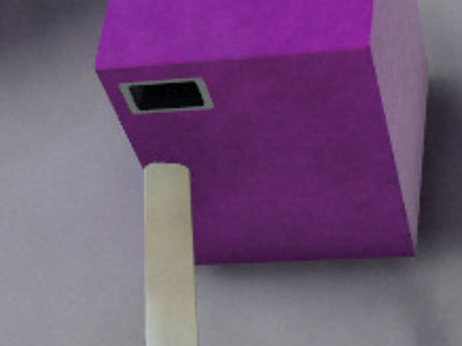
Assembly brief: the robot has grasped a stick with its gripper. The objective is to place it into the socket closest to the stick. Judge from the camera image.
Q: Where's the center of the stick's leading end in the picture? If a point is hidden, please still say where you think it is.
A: (166, 166)
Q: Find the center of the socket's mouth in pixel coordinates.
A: (166, 96)
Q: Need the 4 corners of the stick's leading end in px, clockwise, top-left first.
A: (144, 161), (188, 163), (188, 170), (144, 169)
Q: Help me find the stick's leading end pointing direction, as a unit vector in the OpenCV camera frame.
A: [-0.08, -0.75, 0.66]
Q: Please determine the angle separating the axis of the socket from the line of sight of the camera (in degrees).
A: 50
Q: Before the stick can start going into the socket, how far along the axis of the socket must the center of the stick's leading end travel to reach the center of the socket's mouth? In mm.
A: 12.3 mm
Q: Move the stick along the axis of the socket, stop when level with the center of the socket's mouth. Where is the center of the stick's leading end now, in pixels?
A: (178, 101)
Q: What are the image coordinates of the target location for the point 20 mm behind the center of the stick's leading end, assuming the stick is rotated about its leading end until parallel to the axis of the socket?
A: (146, 279)
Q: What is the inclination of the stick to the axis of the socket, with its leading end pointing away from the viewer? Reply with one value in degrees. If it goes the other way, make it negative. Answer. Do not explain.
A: 18
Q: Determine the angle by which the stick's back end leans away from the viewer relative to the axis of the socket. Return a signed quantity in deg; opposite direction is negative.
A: -18
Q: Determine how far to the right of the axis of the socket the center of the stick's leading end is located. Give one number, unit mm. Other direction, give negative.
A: 1.9
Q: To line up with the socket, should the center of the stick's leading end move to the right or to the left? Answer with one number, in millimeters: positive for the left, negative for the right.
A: 1.9
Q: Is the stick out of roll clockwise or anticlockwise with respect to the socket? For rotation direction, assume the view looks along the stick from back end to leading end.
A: Clockwise
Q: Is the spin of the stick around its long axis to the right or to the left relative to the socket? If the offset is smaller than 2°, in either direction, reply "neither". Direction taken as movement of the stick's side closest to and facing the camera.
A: Right
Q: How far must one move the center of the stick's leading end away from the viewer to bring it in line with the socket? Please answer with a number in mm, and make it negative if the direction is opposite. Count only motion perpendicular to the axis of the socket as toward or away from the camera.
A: -0.7
